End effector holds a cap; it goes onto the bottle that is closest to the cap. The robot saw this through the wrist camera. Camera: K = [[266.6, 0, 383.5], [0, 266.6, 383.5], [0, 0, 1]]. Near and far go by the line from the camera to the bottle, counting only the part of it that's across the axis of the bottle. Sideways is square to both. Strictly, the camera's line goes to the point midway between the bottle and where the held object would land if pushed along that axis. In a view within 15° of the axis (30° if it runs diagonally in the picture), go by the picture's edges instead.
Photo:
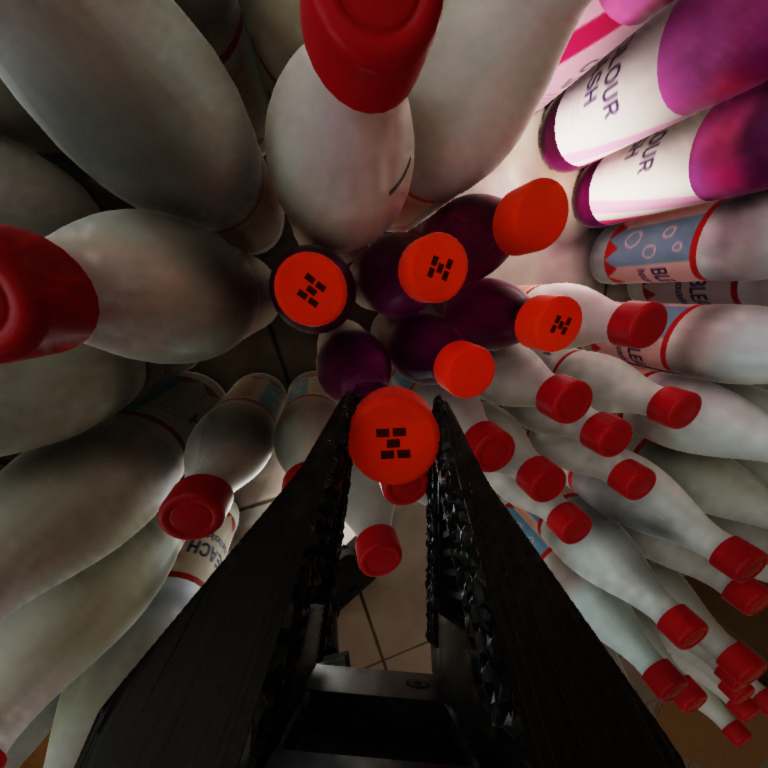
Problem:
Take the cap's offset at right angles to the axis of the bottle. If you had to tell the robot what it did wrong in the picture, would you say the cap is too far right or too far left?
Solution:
I'd say it's too far right.

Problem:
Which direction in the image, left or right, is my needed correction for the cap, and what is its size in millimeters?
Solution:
Left, 3.6 mm

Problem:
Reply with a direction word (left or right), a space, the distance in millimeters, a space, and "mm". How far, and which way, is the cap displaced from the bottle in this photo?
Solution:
right 3.6 mm

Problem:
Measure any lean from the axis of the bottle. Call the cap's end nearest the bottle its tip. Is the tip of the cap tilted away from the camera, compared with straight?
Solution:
Yes

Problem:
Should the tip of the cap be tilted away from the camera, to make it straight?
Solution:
No

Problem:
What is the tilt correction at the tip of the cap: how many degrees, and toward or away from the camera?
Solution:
15° toward the camera

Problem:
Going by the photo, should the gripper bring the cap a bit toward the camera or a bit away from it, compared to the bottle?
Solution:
A bit away from the camera, 3.9 mm.

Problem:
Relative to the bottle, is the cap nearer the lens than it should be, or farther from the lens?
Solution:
Nearer

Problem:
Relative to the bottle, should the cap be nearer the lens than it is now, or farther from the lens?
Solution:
Farther

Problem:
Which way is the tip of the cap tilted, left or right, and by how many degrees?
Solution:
Right, 9 degrees

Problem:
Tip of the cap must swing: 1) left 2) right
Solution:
1

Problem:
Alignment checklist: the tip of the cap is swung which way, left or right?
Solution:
right
